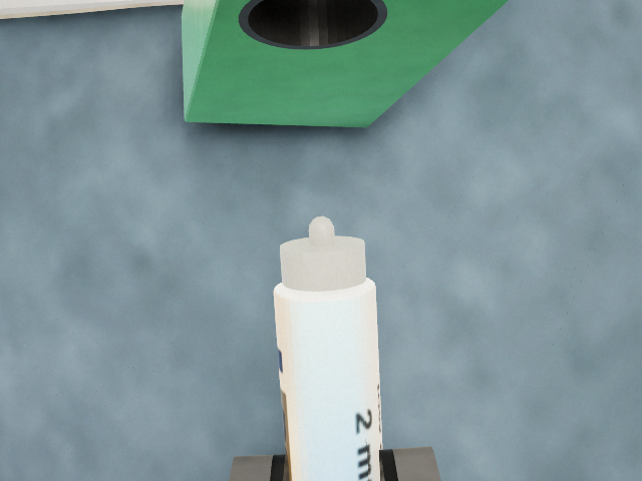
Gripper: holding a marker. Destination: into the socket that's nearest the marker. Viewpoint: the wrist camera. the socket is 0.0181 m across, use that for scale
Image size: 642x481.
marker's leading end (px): [320, 216]
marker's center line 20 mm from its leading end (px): [329, 366]
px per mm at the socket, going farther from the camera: 3.2
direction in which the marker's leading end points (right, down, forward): [-0.06, -0.98, -0.19]
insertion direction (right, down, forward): [-0.05, -0.99, 0.13]
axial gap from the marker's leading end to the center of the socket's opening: 28.8 mm
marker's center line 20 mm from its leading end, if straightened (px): [329, 377]
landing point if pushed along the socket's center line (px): [309, 1]
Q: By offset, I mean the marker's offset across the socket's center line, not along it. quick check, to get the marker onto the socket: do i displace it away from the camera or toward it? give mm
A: away from the camera, 5.4 mm
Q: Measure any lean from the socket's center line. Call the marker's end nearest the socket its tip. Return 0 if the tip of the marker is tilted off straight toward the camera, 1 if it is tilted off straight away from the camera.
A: 0
